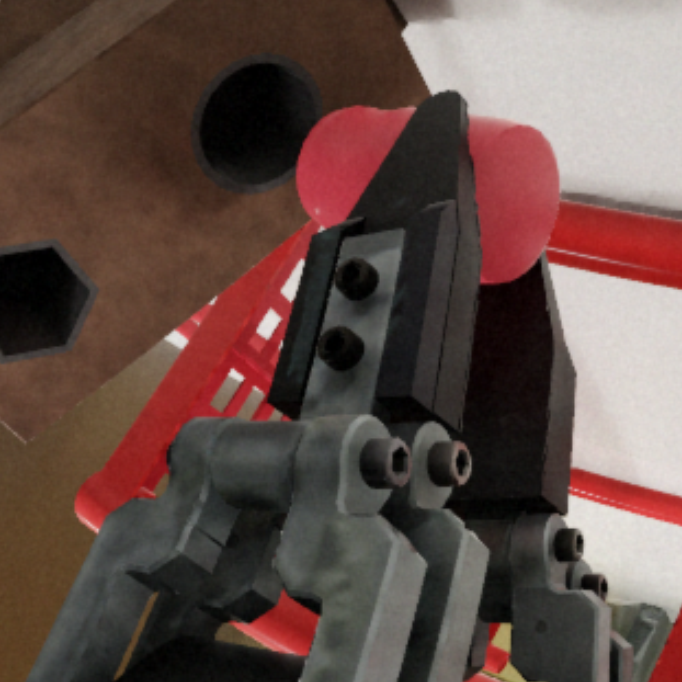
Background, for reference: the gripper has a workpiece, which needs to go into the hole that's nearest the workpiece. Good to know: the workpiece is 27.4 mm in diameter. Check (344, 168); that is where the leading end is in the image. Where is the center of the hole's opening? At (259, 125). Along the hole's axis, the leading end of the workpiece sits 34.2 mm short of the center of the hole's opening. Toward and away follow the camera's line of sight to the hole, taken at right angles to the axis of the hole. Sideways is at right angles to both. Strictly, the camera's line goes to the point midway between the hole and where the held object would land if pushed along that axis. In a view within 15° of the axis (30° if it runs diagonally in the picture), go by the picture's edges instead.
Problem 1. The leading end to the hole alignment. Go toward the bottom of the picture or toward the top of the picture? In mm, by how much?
Down, 1.9 mm
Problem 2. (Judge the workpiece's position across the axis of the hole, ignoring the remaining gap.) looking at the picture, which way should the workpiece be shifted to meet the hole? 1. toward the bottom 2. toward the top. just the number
1
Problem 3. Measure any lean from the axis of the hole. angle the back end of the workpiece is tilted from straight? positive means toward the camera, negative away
-3.0°
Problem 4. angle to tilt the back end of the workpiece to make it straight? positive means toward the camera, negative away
+3.0°
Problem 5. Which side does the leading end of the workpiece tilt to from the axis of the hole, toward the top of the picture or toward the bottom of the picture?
Down
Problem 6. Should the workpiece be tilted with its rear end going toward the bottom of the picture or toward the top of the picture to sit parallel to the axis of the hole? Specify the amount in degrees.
Down, 12.8 degrees
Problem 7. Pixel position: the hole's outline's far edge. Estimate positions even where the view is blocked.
(304, 153)
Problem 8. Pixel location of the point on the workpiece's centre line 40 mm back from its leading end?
(512, 204)
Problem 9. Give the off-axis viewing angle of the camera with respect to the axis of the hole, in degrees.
32.2 degrees
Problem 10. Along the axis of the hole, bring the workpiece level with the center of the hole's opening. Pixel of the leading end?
(263, 118)
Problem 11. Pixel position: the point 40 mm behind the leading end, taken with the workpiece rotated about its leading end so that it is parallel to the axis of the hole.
(480, 249)
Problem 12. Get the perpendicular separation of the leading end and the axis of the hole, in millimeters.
1.9 mm
